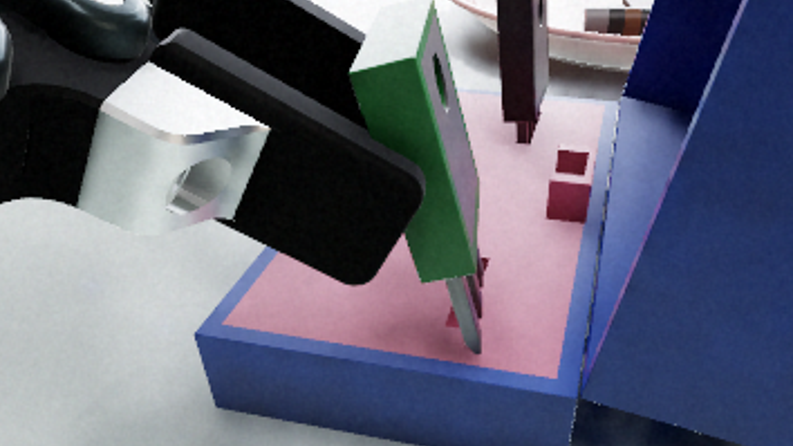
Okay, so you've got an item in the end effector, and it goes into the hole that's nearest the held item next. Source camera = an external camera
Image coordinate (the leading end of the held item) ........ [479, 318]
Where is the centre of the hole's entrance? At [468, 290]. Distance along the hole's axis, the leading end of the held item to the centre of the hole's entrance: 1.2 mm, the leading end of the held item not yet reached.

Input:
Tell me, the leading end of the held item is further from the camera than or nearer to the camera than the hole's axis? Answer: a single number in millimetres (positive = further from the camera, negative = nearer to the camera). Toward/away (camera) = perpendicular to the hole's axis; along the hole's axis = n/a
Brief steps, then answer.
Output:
Lower end at [479, 318], hole at [468, 290]
Gap along the axis ≈ 1.2 mm
Pushed straight in, it lands at [479, 322]
Its miss has a component of 32.3 px nearer to the camera
Scale that way ≈ 3.07 px/mm
Offset = 32.3 / 3.07 = 10.5 mm
Answer: -10.5
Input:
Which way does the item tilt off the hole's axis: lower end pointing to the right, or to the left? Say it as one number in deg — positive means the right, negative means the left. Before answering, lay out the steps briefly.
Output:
Lower end at [479, 318]
50 mm back along its center line: [402, 56]
If it were straight, that would be at [489, 46]
The difference has a component of 87.0 px to the left
At about 6.88 px/mm, that's 87.0 / 6.88 = 12.6 mm
Its back end leans asin(12.6 / 50) = 15° that way, so its lower end points to the right
Answer: +15
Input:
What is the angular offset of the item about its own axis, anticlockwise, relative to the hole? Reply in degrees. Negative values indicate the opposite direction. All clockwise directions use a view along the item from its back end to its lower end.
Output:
+10
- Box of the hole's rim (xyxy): [447, 256, 488, 328]
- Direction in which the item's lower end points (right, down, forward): [0.25, 0.75, 0.61]
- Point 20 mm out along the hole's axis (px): [470, 202]
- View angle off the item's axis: 53°
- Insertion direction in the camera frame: [0.00, 0.77, 0.64]
